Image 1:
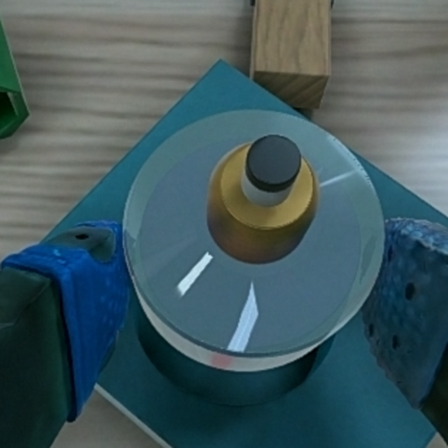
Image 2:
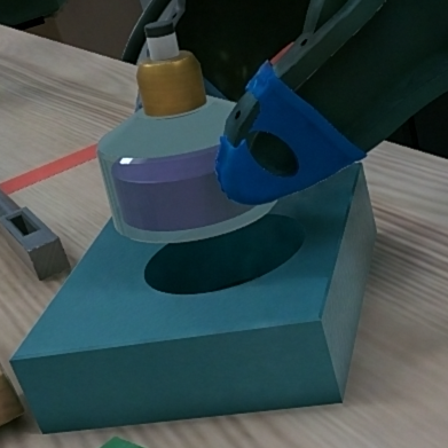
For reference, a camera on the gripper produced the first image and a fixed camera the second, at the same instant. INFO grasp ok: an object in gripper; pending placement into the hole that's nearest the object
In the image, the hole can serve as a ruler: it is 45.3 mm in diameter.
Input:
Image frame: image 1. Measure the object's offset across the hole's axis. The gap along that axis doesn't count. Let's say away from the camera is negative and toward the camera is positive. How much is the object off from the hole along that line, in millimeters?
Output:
-3.8 mm
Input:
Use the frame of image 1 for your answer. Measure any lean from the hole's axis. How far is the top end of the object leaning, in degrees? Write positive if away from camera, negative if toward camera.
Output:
-6°
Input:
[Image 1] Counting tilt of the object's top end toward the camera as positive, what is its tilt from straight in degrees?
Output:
6°
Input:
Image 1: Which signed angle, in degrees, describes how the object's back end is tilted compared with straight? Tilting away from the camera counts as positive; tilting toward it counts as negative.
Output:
-6°
